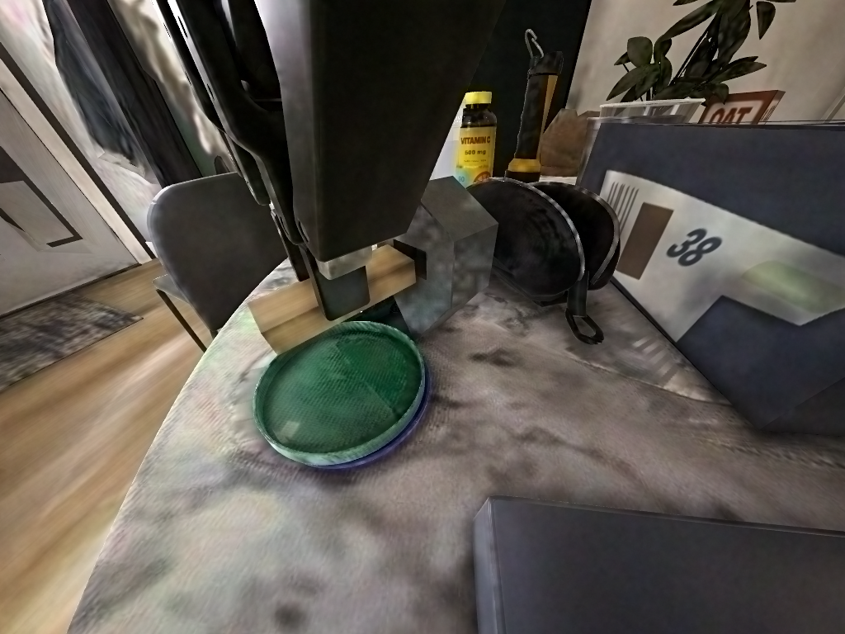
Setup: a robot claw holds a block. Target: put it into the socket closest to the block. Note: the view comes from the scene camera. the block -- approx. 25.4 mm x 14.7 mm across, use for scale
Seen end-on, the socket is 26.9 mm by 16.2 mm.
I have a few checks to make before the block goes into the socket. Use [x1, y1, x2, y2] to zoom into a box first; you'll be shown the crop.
[260, 160, 490, 390]
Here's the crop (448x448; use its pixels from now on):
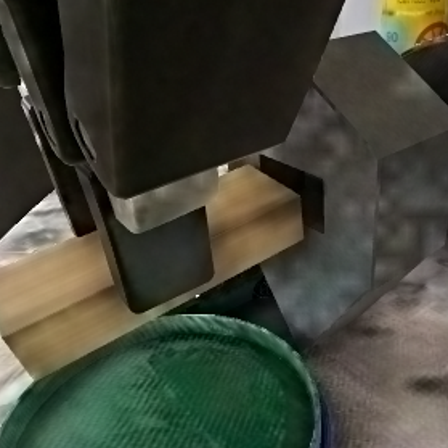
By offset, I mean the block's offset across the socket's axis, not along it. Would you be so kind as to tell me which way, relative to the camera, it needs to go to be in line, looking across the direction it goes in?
Toward the camera
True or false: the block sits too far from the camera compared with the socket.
True
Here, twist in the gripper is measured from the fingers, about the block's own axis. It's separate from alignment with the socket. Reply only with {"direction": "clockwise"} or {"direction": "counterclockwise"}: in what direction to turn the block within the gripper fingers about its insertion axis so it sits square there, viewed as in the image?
{"direction": "clockwise"}
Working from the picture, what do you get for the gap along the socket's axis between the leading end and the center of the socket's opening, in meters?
0.001 m
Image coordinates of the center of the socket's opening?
(291, 193)
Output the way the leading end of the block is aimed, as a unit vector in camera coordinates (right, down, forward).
[0.77, -0.47, 0.43]
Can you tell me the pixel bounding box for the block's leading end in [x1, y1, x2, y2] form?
[248, 162, 305, 239]
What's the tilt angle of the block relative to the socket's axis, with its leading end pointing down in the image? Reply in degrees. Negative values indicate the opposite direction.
-2
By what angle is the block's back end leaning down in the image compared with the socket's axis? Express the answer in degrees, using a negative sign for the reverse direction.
2
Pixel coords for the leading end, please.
(276, 200)
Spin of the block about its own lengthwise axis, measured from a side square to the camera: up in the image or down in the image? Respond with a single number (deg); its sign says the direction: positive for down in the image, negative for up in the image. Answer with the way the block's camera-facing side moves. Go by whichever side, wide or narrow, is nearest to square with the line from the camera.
35
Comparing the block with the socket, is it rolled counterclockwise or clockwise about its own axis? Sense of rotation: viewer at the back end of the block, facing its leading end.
clockwise
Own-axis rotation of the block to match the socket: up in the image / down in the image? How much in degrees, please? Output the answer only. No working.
up, 3°
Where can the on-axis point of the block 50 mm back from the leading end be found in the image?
(114, 276)
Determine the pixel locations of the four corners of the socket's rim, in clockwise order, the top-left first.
(258, 153), (323, 179), (324, 234), (264, 204)
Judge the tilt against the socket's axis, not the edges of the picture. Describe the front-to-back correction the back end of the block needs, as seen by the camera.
Leaning toward the camera
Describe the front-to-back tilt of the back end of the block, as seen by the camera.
Leaning away from the camera
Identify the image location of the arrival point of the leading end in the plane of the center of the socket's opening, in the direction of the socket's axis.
(280, 199)
